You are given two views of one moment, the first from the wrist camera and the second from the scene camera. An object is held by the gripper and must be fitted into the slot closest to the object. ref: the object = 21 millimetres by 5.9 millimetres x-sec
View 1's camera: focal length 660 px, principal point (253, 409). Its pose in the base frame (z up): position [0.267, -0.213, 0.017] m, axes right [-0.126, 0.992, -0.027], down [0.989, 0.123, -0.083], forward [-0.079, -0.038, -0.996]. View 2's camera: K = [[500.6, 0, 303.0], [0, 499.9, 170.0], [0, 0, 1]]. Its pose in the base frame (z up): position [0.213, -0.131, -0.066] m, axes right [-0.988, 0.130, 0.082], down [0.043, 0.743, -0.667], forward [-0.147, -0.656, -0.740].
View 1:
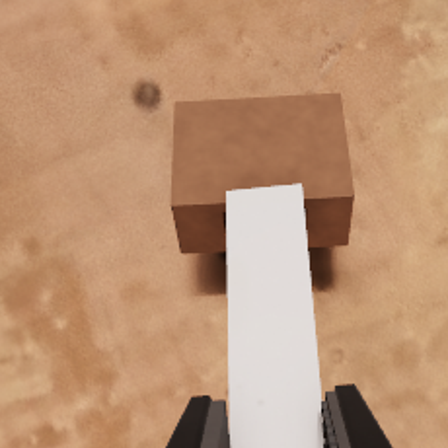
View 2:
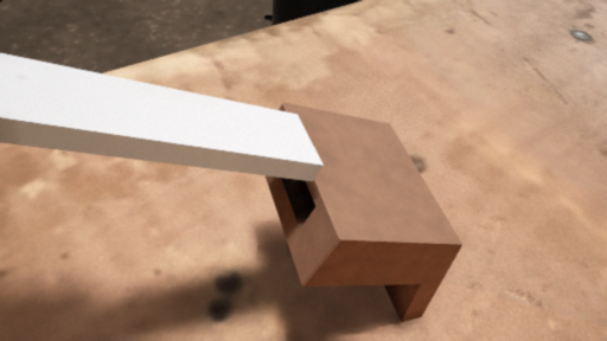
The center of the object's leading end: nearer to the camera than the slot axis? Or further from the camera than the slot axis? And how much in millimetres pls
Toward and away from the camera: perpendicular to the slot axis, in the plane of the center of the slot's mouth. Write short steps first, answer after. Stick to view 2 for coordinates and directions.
View 2: leading end at (304, 146), slot at (294, 184)
View 1: leading end at (264, 195), slot at (264, 221)
Let g be the gap along the axis, d the offset away from view 2's camera, and s the offset downward in view 2
s ≈ -10.9 mm
In view 2 it looks -1.7 mm out along the axis: 0.86 g + 0.51 d + 0.02 s = -1.7
In view 1 it looks 0.3 mm across the axis (right is positive): -0.74 d + 0.67 s = 0.3
Solving: g = 4.4 mm, d = -10.3 mm
Answer: Nearer, 10.3 mm

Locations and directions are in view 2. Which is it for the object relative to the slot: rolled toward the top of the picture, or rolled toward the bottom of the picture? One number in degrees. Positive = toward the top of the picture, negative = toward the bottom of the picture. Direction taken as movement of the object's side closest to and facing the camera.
3
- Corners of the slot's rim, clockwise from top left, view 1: (222, 212), (306, 207), (305, 231), (225, 235)
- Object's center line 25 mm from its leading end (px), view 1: (268, 264)
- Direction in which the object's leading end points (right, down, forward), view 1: [-0.03, -0.88, 0.48]
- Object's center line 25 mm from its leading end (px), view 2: (219, 132)
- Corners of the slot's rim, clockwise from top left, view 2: (290, 142), (315, 206), (299, 229), (276, 165)
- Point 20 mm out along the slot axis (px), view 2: (231, 178)
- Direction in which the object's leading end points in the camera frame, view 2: [0.84, 0.12, 0.53]
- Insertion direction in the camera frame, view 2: [0.85, 0.10, 0.52]
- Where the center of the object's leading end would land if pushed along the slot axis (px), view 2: (318, 148)
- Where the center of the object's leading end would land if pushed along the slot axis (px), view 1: (264, 183)

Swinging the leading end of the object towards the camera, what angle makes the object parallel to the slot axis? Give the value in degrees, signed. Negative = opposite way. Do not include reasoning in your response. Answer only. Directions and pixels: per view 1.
1
